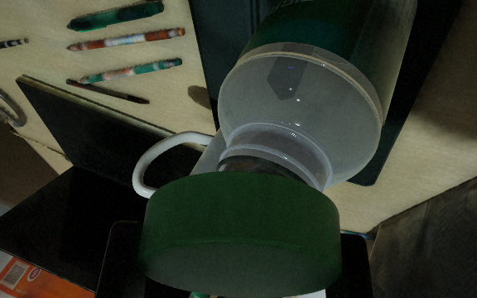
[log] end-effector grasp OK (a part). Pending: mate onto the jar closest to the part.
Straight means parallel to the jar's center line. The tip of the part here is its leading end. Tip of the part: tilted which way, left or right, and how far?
19° to the left

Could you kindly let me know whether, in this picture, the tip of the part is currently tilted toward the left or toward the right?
The tip is tilted toward the left.

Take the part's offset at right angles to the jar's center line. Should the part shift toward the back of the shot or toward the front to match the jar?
Toward the back
